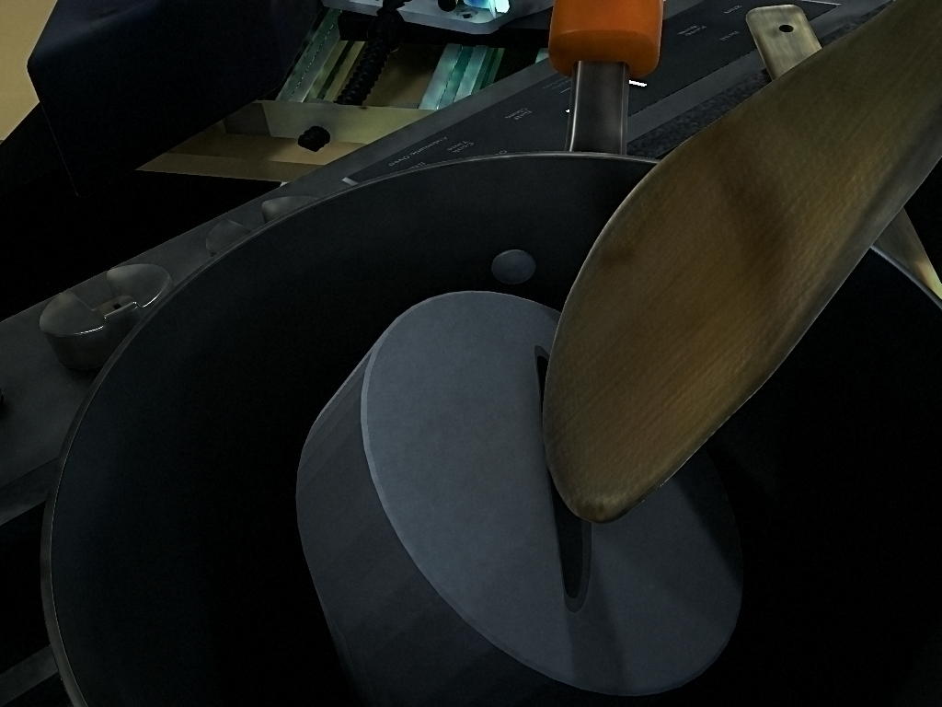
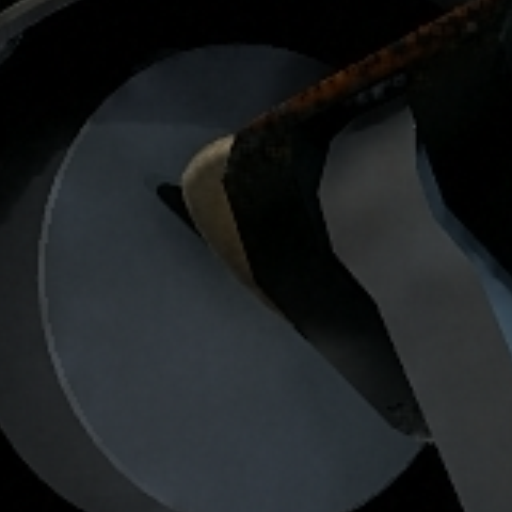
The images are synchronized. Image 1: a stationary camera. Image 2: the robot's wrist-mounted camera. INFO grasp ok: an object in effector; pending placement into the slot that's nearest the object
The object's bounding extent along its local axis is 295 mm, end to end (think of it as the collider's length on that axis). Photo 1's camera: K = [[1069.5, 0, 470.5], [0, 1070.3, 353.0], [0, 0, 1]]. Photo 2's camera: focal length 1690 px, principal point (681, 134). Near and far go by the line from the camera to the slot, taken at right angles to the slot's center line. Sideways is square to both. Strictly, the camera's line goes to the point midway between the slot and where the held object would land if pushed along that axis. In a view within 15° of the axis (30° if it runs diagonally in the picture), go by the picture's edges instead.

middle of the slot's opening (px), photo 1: (567, 470)
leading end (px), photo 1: (553, 451)
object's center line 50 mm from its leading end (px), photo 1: (704, 290)
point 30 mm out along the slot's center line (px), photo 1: (660, 388)
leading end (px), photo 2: (256, 283)
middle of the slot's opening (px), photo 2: (276, 281)
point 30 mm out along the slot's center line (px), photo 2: (369, 258)
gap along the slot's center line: 0.6 mm
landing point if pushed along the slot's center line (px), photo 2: (255, 284)
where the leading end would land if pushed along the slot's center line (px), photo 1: (551, 453)
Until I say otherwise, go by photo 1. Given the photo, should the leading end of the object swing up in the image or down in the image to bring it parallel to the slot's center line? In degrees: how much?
up, 3 degrees
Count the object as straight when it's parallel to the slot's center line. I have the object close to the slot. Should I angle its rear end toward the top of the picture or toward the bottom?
Bottom
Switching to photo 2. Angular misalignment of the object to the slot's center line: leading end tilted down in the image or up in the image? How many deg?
down, 1 degree
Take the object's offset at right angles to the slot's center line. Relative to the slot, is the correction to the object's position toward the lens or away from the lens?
Away from the lens
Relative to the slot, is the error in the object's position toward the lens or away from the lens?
Toward the lens
